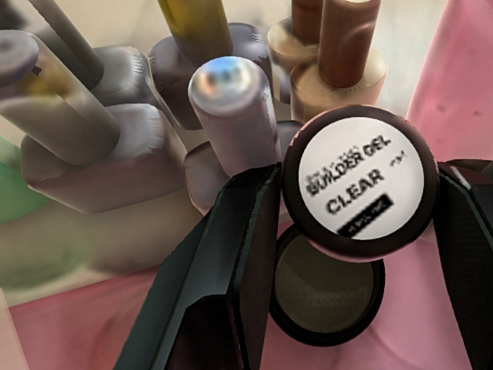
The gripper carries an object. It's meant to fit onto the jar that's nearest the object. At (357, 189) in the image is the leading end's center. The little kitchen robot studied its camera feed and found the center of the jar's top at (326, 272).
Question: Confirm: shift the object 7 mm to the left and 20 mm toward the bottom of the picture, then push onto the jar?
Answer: Not yet. Swing the object's top 3 degrees to the right and 6 degrees toward the top of the picture, pivoting on its leading end. Then make that move, and push it straight on.

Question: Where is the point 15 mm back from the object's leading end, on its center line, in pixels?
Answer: (362, 176)

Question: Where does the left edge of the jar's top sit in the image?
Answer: (265, 271)

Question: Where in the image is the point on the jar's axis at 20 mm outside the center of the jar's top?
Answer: (332, 262)

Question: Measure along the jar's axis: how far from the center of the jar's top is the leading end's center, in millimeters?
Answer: Hard to tell when looking along the axis: probably 5 to 17 mm. A look from the side would help.

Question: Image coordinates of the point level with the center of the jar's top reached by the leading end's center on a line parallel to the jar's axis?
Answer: (351, 202)

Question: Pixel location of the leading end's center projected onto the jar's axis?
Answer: (329, 267)

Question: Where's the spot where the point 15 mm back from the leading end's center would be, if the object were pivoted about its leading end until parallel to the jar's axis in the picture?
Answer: (365, 170)
